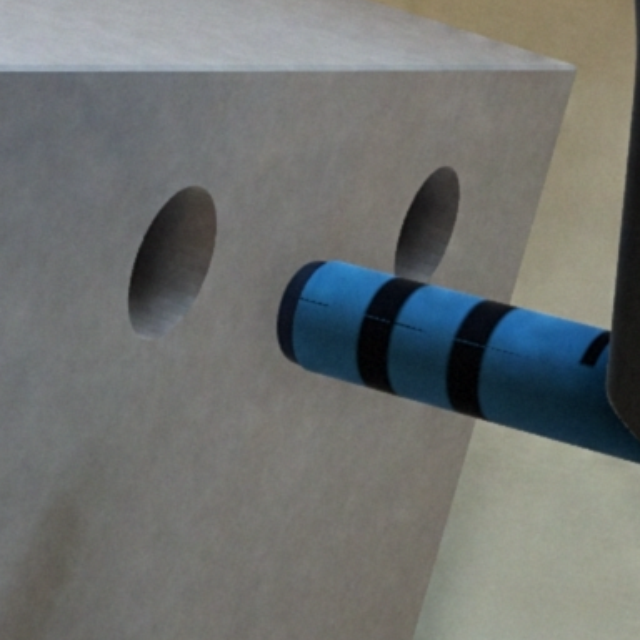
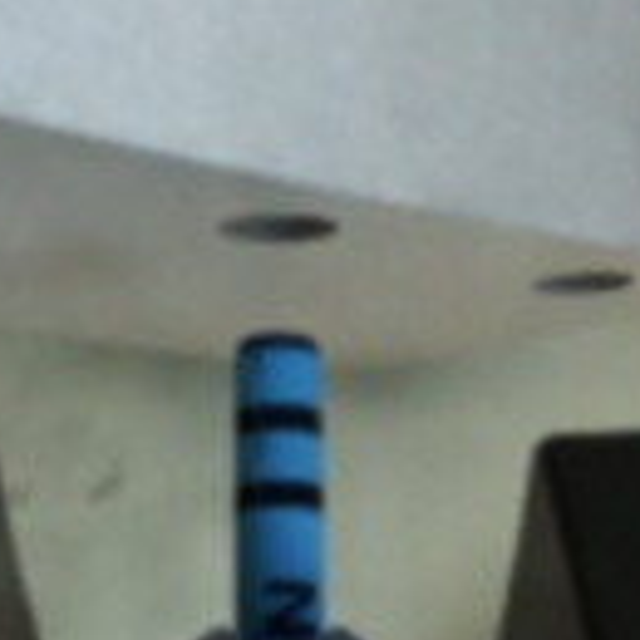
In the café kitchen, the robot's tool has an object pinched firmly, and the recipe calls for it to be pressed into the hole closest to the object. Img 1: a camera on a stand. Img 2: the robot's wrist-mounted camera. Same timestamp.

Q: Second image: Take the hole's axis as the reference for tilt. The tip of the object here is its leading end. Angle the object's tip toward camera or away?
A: toward
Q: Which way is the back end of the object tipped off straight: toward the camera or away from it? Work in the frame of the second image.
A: The back end is tipped toward the camera.
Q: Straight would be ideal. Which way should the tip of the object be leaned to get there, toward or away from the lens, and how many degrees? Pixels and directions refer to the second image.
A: Toward the lens, 9°
